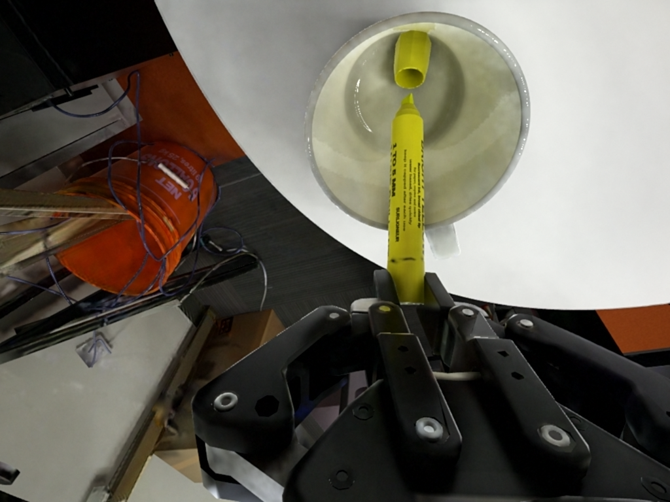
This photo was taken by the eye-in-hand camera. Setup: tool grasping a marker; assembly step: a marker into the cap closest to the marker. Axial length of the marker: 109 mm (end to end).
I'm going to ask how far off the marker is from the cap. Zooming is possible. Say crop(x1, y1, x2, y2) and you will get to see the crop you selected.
crop(340, 50, 460, 170)
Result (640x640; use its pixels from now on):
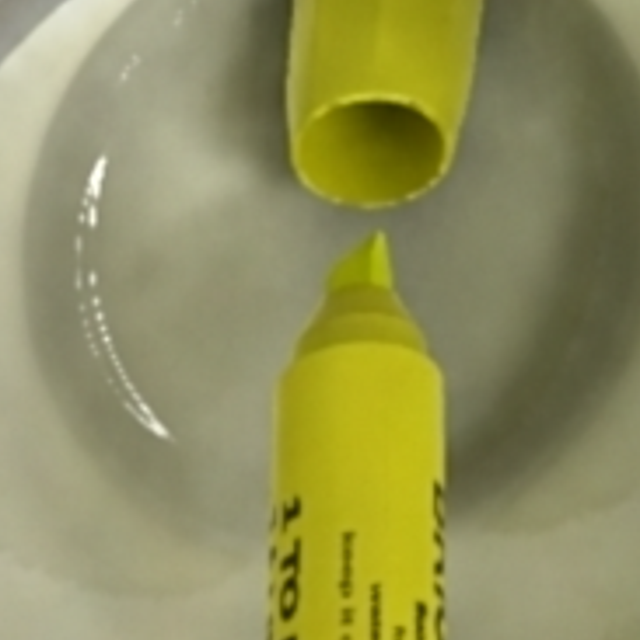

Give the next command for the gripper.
Tilt the marker's rear end 5.0° left and 3.8° towards the camera, pivoting on its leading end. Then guide it straight in.
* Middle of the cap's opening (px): (371, 153)
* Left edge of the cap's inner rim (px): (297, 151)
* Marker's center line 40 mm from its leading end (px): (360, 618)
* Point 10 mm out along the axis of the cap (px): (361, 237)
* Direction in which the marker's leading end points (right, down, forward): [0.05, -0.98, 0.18]
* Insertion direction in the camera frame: [0.14, -0.96, 0.24]

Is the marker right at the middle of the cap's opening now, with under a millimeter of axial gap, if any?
No
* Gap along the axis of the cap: 11.8 mm
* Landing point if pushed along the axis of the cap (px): (374, 138)
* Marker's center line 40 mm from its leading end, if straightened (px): (324, 604)
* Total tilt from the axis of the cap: 6.3°
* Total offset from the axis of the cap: 2.0 mm
